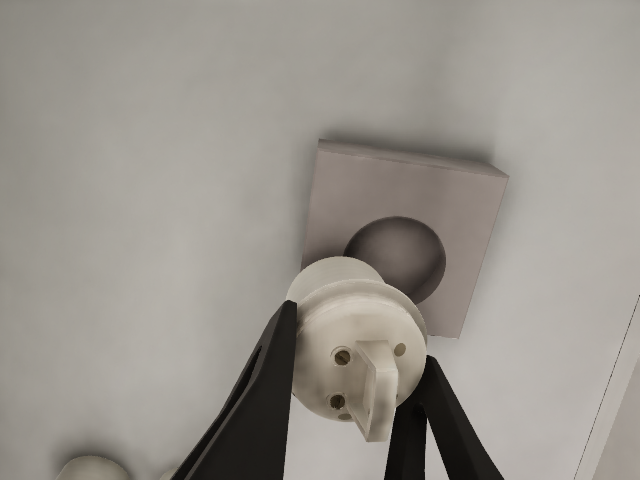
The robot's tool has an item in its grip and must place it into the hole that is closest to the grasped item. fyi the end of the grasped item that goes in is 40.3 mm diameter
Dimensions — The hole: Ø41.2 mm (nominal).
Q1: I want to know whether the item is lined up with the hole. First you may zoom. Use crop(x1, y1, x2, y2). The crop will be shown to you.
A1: crop(110, 90, 500, 480)
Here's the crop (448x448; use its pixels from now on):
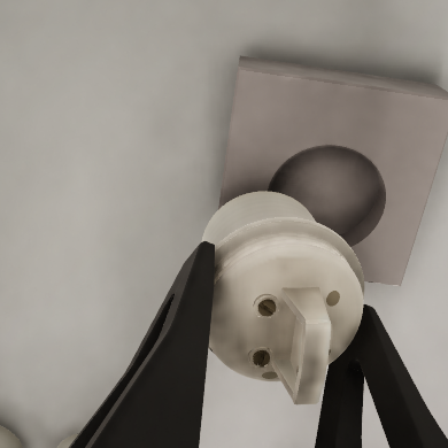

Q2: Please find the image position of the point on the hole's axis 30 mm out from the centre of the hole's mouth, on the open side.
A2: (339, 245)

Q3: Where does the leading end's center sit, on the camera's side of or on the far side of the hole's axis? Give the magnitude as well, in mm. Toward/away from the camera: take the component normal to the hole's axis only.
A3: 8 mm to the far side

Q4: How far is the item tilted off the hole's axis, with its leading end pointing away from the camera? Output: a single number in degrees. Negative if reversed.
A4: 0.6

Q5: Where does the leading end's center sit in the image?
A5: (260, 245)

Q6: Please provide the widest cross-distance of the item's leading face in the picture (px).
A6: 118

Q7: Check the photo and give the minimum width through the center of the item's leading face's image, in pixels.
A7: 103

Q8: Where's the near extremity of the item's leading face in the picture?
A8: (250, 191)

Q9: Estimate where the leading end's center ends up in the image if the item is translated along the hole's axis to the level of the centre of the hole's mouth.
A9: (259, 231)

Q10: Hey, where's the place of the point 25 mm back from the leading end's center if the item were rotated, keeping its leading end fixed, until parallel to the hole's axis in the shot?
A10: (261, 288)

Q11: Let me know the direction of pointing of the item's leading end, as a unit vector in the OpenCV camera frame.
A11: [-0.13, -0.34, 0.93]

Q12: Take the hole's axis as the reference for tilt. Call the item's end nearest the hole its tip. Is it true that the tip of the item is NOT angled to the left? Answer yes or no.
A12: no

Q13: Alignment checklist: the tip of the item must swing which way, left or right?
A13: right

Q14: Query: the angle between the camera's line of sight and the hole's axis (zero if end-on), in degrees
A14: 26.4

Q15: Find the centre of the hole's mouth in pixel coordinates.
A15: (325, 201)

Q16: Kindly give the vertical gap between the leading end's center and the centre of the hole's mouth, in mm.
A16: 10

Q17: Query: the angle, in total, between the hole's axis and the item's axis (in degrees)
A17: 9.2
